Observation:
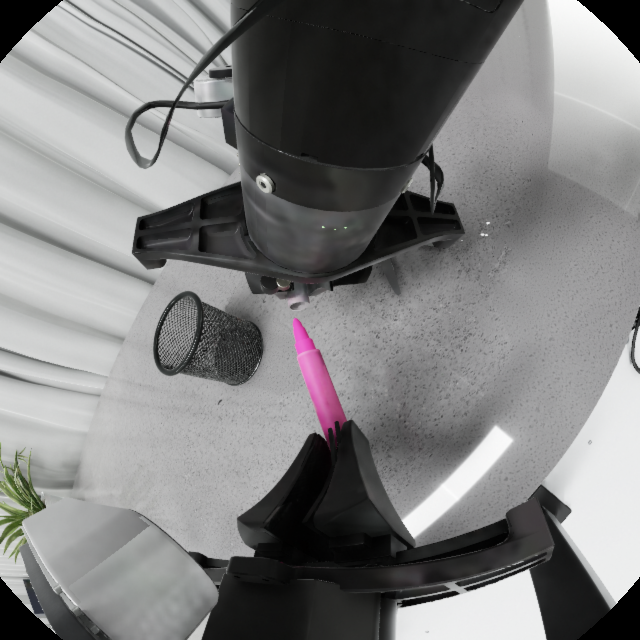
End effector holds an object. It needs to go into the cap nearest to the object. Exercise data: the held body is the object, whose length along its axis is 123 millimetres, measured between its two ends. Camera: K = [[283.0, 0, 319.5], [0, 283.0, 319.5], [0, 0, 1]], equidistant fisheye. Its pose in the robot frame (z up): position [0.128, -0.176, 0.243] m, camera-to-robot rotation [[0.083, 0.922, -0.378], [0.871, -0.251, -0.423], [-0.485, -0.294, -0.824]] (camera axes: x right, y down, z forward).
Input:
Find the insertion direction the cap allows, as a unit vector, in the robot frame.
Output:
[-1.00, -0.07, 0.04]

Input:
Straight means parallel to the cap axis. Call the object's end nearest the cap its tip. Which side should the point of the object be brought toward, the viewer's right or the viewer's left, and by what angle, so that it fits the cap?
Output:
The viewer's right, 11°

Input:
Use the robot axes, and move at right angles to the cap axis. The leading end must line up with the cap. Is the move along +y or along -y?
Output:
-y

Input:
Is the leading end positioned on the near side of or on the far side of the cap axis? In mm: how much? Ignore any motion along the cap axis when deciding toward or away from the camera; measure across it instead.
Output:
near side, 11.5 mm

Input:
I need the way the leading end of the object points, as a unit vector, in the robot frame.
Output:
[-0.97, -0.23, 0.12]

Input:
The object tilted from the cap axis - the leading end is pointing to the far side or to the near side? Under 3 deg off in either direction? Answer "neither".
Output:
neither

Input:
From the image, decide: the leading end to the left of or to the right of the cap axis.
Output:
left

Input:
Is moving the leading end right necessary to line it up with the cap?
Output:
yes

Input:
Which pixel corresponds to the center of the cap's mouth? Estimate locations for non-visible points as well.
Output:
(299, 306)

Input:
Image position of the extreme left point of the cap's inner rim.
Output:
(289, 307)

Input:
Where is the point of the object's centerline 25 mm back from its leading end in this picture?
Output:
(307, 354)

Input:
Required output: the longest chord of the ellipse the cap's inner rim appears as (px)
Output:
18 px

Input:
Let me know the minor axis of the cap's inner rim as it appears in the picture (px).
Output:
8 px

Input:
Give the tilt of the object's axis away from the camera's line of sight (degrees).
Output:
66 deg

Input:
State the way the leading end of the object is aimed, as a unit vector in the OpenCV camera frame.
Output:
[-0.34, -0.87, 0.37]

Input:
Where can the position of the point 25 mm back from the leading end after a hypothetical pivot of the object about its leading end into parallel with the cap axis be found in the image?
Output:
(300, 356)

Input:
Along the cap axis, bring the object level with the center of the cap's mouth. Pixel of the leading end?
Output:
(292, 299)
